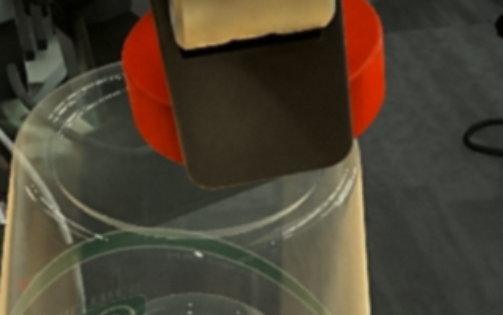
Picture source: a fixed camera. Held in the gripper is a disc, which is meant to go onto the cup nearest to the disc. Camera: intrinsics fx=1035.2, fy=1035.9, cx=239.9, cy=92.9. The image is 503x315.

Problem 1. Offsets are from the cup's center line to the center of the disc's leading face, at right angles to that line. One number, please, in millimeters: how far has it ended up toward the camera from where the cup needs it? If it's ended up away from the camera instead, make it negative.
-2 mm

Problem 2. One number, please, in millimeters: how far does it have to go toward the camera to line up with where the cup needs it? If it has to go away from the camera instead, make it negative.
+2 mm

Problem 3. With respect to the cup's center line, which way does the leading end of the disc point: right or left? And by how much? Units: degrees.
Right, 9°

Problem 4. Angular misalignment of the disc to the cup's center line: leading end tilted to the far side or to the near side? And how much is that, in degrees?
Far side, 3°

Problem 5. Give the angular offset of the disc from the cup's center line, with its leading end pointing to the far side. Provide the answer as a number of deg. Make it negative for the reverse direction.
3
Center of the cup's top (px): (187, 151)
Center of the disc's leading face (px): (258, 94)
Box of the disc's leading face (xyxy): [134, 27, 384, 175]
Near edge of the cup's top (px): (180, 242)
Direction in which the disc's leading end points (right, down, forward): [0.12, 0.81, 0.57]
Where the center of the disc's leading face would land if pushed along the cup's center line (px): (255, 148)
